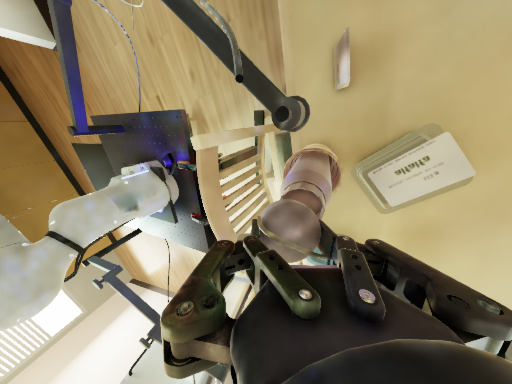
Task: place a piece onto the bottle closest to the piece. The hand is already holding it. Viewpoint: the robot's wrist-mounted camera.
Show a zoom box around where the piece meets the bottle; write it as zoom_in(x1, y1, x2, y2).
zoom_in(240, 170, 360, 290)
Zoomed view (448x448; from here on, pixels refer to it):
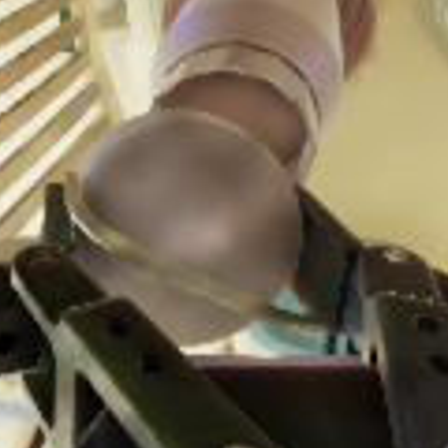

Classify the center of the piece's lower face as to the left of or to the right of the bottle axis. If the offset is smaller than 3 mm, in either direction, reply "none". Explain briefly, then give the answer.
Leading end at (170, 213), bottle at (225, 142)
Gap along the axis ≈ 34.2 mm
Pushed straight on, it lands at (193, 151)
Its miss has a component of 28.1 px to the left
Scale that way ≈ 3.22 px/mm
Offset = 28.1 / 3.22 = 8.7 mm
Final answer: Left

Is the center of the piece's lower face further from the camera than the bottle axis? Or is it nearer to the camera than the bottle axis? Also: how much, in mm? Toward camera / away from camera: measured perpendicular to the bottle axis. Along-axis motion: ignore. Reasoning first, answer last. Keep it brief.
Leading end at (170, 213), bottle at (225, 142)
Gap along the axis ≈ 34.2 mm
Pushed straight on, it lands at (193, 151)
Its miss has a component of 18.6 px further from the camera
Scale that way ≈ 2.64 px/mm
Offset = 18.6 / 2.64 = 7.0 mm
Final answer: Further, 7.0 mm

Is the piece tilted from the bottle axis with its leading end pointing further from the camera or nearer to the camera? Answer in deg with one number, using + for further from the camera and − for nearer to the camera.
22

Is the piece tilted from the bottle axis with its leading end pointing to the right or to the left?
Left
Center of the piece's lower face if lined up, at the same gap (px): (208, 205)
